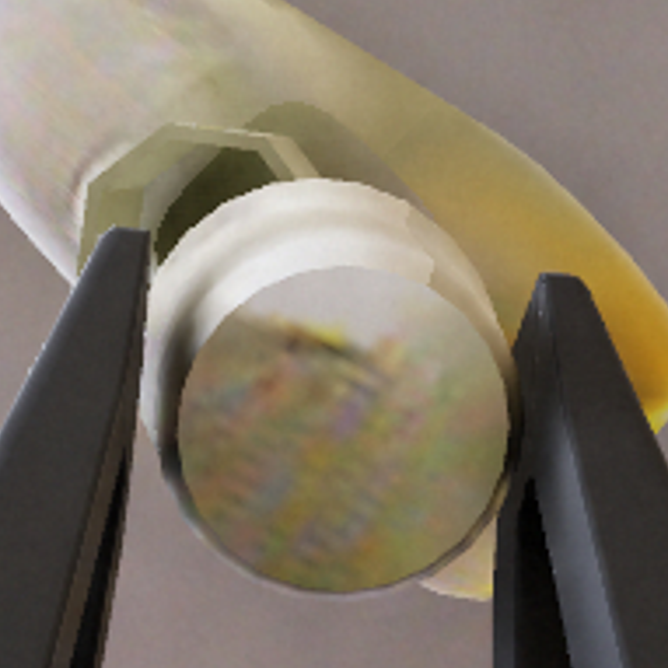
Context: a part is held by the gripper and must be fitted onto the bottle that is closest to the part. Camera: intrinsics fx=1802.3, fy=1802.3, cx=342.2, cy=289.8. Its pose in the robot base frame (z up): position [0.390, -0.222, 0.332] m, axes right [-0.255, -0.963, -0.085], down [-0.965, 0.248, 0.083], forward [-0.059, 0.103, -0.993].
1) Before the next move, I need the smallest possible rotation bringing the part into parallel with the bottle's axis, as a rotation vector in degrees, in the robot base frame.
[-9, 6, 0]
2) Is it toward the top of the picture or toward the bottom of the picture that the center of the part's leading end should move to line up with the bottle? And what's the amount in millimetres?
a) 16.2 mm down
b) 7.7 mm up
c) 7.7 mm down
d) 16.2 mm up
b
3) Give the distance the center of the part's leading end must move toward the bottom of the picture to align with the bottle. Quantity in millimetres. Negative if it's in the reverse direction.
-7.7
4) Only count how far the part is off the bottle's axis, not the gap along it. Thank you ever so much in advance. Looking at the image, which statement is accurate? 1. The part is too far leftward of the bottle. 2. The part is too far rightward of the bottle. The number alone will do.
2
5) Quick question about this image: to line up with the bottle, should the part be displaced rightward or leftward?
It should be displaced leftward.
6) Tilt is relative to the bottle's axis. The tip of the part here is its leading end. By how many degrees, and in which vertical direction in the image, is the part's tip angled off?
4° up
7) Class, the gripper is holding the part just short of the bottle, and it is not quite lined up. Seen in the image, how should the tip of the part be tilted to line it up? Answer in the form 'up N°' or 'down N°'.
down 4°
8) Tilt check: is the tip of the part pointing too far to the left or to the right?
left
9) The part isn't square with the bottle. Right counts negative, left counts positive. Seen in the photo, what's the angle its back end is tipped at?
-10°
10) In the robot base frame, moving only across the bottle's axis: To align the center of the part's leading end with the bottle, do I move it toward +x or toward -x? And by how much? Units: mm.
+x, 10.8 mm
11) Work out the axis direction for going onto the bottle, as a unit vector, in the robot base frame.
[0.00, 0.00, -1.00]
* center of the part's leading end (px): (316,357)
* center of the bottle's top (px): (200,250)
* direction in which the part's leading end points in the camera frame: [-0.09, -0.15, 0.98]
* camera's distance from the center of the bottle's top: 17.0 cm
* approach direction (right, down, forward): [0.08, -0.08, 0.99]
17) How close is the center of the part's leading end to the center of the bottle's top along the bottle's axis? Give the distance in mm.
Can't tell exactly when looking along the axis: probably 12 to 30 mm. A side view would settle it.
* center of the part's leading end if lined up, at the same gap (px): (163,264)
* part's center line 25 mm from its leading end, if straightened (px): (280,401)
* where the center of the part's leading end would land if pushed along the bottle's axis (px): (336,333)
